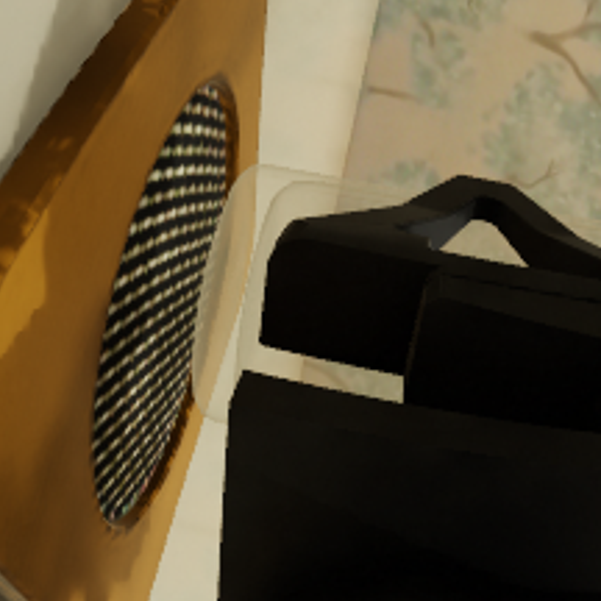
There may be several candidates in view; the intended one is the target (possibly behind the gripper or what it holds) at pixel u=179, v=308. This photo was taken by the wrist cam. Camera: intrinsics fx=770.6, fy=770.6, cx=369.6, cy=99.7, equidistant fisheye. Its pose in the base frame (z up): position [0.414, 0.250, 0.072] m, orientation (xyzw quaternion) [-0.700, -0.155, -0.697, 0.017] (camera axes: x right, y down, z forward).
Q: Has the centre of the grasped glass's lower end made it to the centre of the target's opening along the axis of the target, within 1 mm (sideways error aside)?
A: no
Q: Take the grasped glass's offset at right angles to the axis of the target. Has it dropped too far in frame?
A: No
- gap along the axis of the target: 5.4 mm
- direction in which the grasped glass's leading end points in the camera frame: [-0.98, -0.17, 0.04]
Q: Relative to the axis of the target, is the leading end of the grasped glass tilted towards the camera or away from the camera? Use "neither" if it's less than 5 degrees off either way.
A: neither
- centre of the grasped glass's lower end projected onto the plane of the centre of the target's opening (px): [202, 284]
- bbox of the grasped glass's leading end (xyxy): [187, 166, 253, 411]
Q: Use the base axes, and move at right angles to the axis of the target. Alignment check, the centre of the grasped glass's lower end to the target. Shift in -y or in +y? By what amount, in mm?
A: -y, 5.3 mm
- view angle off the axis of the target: 77.7 degrees
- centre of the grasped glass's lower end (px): [224, 289]
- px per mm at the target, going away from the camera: 1.0
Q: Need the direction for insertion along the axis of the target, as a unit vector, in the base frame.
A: [0.00, 0.00, -1.00]
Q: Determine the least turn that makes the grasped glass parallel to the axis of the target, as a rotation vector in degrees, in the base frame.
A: [1, 1, 0]
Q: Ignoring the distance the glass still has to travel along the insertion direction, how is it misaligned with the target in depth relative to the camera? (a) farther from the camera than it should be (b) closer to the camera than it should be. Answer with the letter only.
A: a
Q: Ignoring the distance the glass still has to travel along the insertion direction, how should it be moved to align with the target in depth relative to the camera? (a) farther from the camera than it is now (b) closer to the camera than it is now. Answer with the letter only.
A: b
